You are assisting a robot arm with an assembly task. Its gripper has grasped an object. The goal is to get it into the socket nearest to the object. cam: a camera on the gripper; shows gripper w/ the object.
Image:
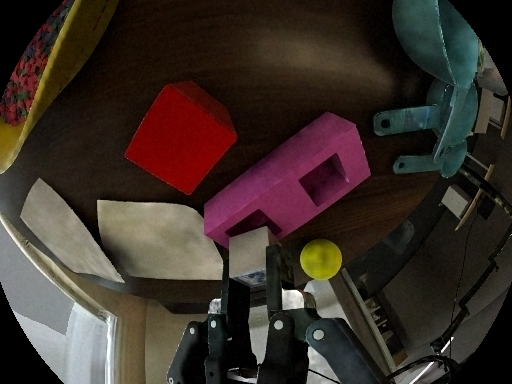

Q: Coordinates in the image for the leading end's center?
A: (256, 241)
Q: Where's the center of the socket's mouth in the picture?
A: (254, 231)
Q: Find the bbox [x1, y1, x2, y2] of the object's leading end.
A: [228, 224, 281, 254]
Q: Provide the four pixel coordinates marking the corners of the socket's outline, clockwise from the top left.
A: (223, 232), (258, 208), (283, 230), (251, 250)
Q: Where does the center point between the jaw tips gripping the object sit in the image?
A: (257, 256)
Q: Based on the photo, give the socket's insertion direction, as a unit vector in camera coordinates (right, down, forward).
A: [-0.20, -0.57, 0.79]
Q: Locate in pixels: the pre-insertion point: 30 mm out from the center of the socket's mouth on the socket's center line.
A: (265, 269)
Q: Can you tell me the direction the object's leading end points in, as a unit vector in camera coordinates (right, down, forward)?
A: [-0.09, -0.69, 0.72]
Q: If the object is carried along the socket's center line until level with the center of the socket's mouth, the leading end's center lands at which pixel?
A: (255, 237)
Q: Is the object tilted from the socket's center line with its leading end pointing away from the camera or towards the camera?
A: Towards
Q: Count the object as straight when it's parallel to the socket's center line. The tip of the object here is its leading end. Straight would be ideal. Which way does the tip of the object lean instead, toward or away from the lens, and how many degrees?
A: Toward the lens, 7°
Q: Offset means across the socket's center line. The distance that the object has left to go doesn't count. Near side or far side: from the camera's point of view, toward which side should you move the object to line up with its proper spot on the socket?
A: Near side
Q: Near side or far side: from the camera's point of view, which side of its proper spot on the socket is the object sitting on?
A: Far side
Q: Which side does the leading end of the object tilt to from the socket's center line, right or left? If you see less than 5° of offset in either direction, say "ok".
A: Right
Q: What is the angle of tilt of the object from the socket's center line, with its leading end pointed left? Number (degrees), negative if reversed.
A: -7
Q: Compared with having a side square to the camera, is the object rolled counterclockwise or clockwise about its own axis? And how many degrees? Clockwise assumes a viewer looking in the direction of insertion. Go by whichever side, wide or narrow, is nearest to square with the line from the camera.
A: 22° counterclockwise
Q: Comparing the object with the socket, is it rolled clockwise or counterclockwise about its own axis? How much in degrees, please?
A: 10° clockwise
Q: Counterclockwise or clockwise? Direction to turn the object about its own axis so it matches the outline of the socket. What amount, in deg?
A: 10° counterclockwise
